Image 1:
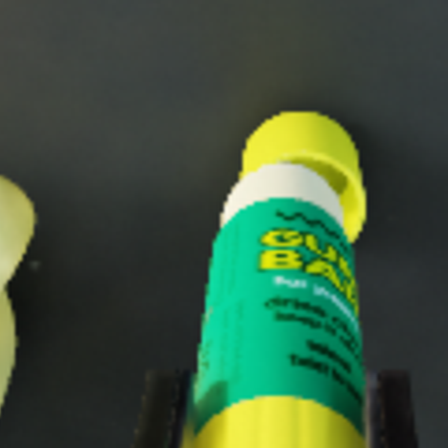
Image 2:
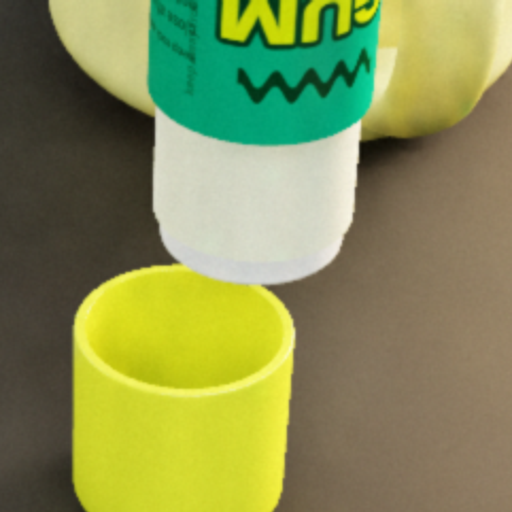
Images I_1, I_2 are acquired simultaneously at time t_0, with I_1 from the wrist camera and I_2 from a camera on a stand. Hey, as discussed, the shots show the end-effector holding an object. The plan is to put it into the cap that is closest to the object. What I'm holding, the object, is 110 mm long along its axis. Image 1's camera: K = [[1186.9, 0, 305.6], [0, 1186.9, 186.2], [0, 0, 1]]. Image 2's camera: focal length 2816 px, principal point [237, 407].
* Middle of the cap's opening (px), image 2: [184, 328]
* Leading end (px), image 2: [250, 236]

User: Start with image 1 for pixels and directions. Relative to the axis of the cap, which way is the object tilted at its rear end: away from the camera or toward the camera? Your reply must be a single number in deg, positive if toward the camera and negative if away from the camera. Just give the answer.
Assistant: 0
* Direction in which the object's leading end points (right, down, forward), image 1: [-0.01, -0.42, 0.91]
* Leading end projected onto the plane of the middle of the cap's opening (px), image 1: [283, 183]
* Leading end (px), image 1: [283, 211]
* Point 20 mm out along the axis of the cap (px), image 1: [304, 248]
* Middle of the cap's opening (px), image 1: [302, 209]
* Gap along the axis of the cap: 15.3 mm
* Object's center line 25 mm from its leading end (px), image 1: [282, 263]
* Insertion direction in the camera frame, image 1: [-0.02, -0.42, 0.91]

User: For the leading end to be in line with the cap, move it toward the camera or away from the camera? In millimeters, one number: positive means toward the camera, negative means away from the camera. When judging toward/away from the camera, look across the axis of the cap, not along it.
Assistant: -7.3

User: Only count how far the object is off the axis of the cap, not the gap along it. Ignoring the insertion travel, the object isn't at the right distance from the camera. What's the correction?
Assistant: Move it farther from the camera.

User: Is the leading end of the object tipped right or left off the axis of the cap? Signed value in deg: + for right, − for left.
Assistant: +1
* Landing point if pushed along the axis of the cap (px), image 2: [245, 327]
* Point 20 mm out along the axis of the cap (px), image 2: [189, 208]

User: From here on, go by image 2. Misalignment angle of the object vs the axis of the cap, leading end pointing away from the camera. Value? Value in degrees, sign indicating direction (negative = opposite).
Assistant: -1

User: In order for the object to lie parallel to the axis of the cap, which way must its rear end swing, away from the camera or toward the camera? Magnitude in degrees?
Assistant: Toward, 1°
